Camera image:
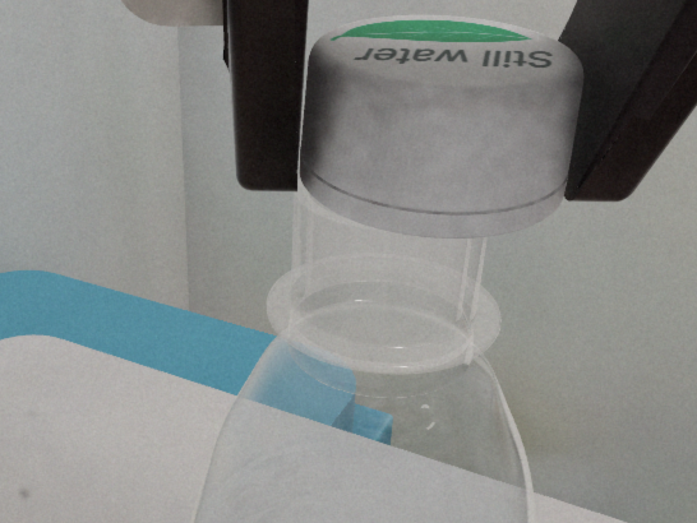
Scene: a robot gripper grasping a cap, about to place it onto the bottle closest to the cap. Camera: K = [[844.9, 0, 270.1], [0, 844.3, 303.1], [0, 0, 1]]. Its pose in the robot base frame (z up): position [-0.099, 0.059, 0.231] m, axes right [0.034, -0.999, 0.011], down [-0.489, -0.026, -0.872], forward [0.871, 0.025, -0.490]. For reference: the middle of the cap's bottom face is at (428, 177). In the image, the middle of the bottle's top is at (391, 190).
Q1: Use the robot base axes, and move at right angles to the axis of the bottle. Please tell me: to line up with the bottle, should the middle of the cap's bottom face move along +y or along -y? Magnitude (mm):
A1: +y, 4.3 mm
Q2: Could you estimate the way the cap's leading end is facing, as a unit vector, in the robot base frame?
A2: [0.07, 0.00, -1.00]
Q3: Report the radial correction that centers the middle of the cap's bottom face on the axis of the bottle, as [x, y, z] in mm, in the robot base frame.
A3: [1.7, 4.3, 0.0]
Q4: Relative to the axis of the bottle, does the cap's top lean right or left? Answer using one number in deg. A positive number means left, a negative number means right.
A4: -1
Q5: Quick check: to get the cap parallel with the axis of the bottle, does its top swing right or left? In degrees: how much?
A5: Left, 1 degree
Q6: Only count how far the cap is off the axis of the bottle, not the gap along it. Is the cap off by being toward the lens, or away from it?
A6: Toward the lens, 1.1 mm.
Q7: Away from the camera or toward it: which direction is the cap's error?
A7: Toward the camera.
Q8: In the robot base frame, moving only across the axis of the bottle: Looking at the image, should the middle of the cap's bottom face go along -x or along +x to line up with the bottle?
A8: +x
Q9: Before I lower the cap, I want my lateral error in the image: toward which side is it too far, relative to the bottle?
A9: The right.
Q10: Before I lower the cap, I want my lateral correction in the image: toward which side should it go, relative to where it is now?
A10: The left.
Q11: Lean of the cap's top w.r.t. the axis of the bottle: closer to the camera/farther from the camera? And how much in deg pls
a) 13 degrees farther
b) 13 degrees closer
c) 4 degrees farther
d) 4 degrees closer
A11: d
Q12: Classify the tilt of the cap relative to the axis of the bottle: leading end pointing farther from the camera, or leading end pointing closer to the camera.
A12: Farther
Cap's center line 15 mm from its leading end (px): (443, 58)
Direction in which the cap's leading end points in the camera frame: [-0.01, 0.84, 0.55]
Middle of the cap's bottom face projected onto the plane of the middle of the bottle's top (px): (426, 196)
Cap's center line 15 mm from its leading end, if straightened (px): (442, 56)
